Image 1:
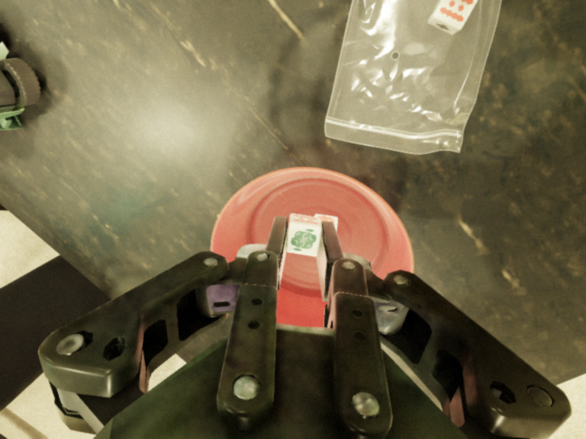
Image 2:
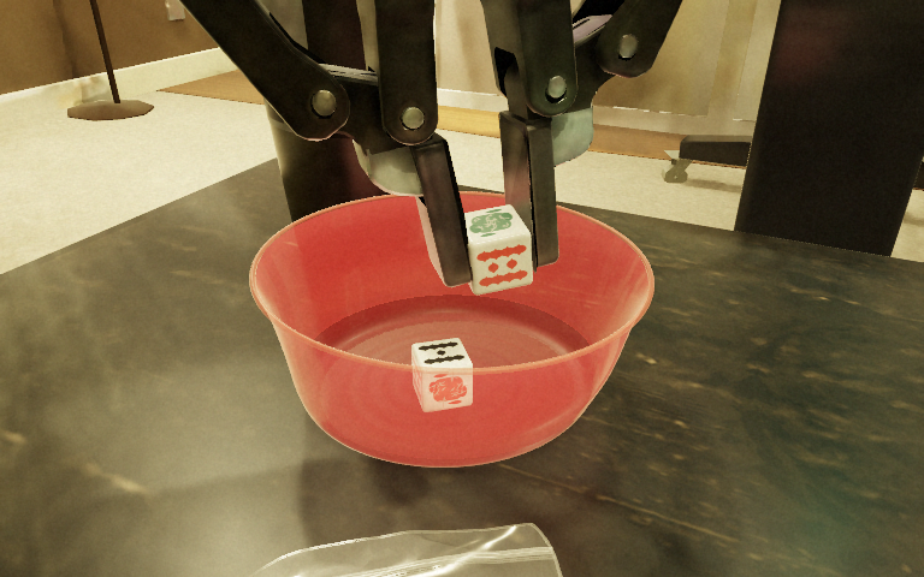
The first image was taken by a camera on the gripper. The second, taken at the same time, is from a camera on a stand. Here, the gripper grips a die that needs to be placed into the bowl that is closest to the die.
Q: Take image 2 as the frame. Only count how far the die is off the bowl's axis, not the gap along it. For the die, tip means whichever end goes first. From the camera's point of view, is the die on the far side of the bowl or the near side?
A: The near side
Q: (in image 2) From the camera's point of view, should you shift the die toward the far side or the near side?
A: The far side
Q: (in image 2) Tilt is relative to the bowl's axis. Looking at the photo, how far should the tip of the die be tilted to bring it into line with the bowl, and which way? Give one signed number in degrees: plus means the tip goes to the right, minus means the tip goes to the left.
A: -5.7°
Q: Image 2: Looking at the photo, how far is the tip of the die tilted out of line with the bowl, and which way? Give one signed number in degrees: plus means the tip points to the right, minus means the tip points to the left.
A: 5.7°
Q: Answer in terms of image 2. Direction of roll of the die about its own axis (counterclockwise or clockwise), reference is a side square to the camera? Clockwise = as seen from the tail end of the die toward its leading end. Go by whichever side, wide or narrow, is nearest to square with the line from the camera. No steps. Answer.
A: counterclockwise
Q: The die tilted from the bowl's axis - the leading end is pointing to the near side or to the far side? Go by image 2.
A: far side
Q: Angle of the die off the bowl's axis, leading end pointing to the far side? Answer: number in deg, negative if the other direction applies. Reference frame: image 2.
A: +8.7
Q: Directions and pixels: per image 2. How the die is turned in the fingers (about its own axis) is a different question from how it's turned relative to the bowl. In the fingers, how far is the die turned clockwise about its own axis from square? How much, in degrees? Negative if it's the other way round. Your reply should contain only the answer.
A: +1.4
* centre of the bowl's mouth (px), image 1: x=306, y=268
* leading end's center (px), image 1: x=303, y=229
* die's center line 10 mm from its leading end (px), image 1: x=303, y=235
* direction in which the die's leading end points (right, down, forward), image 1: [0.02, -0.28, 0.96]
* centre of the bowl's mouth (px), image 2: x=453, y=258
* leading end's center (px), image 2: x=495, y=274
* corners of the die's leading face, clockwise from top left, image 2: x=458, y=264, x=514, y=252, x=534, y=285, x=474, y=299
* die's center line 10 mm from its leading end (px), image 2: x=492, y=243
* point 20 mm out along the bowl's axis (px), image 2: x=454, y=195
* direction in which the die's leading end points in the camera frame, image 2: [0.09, 0.80, 0.59]
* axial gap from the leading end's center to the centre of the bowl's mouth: 7.8 mm
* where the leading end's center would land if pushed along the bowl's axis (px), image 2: x=494, y=300
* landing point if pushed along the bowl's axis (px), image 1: x=305, y=223
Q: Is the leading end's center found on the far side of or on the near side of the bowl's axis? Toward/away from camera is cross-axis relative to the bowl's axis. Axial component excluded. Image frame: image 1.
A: near side
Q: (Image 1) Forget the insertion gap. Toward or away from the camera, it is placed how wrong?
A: Too much toward the camera
